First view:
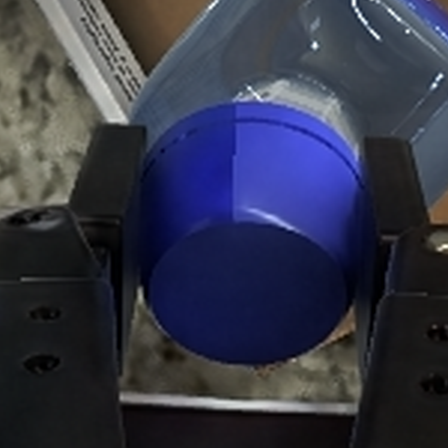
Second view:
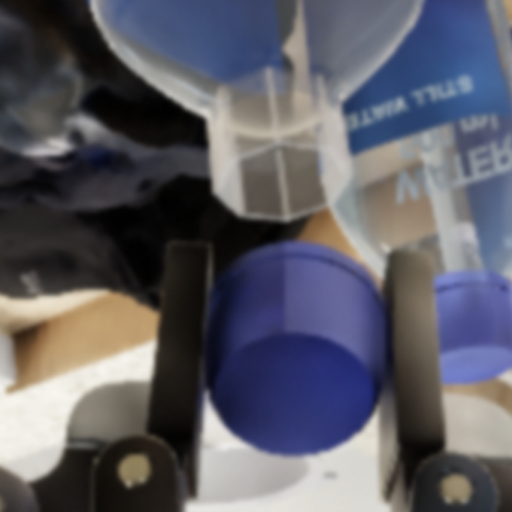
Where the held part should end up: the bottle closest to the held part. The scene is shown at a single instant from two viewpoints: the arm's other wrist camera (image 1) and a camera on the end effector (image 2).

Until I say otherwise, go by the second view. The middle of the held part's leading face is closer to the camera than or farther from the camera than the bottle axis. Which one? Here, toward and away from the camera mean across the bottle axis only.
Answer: farther

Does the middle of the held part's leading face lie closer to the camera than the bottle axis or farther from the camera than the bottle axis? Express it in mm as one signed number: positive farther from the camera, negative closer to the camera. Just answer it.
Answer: 2.7

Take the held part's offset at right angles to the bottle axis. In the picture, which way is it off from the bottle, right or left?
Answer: left

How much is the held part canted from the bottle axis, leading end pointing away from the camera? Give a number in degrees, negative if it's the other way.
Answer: 28

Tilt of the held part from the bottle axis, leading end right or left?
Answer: right
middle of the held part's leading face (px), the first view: (252, 189)
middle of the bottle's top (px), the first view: (272, 172)
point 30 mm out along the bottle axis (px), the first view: (242, 214)
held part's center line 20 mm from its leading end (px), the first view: (247, 288)
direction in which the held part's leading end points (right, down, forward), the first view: [0.02, -0.59, 0.81]
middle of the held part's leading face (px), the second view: (295, 316)
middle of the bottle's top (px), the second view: (283, 183)
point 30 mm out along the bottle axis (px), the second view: (301, 328)
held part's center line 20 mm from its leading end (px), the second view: (294, 391)
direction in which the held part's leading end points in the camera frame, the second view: [0.01, -0.55, 0.83]
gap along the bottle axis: 26.1 mm
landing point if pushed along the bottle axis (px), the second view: (279, 192)
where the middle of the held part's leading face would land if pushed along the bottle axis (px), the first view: (277, 156)

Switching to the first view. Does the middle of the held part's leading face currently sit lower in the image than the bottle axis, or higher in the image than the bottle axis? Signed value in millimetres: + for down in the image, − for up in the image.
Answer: -2.7

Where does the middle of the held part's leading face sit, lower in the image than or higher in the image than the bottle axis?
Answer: higher
